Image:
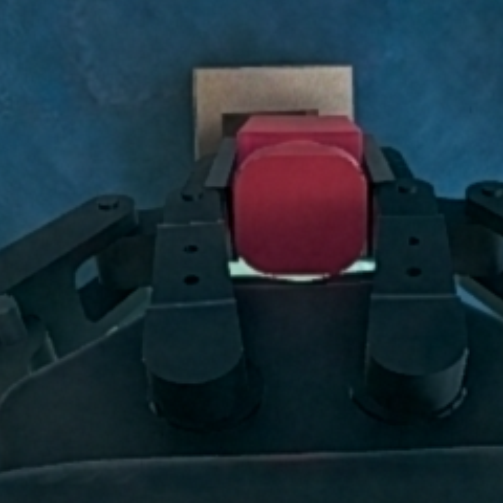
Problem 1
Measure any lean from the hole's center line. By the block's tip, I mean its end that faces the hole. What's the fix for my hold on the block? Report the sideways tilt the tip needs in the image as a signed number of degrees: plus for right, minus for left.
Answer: -13°
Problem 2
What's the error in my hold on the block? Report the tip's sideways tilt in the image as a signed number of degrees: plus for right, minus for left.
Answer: 13°
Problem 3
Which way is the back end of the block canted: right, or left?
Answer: It's canted left.
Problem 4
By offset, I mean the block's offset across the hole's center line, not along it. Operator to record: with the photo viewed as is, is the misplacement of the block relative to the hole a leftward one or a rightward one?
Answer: Rightward
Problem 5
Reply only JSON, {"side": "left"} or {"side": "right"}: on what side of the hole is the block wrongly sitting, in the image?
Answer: {"side": "right"}
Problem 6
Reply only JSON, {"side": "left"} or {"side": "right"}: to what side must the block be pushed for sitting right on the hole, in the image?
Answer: {"side": "left"}
